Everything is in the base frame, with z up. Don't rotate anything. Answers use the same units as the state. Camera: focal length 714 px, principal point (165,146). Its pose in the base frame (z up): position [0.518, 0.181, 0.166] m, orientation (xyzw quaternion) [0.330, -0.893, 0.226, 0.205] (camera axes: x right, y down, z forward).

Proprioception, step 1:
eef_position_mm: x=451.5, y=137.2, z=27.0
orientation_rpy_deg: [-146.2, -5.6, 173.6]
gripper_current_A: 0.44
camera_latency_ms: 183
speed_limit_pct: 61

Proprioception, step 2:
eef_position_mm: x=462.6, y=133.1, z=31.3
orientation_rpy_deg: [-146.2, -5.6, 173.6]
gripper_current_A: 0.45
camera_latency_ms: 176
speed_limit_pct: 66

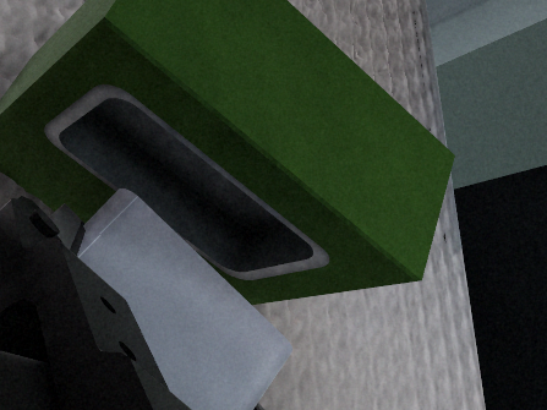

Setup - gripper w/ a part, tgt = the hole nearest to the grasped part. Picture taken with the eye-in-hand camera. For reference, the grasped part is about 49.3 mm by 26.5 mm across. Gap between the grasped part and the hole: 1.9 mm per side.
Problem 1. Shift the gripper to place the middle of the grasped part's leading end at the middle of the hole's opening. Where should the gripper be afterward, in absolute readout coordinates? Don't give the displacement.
x=478.8, y=125.9, z=43.5
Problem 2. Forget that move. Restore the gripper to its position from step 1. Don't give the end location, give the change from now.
x=-11.1, y=4.1, z=-4.3
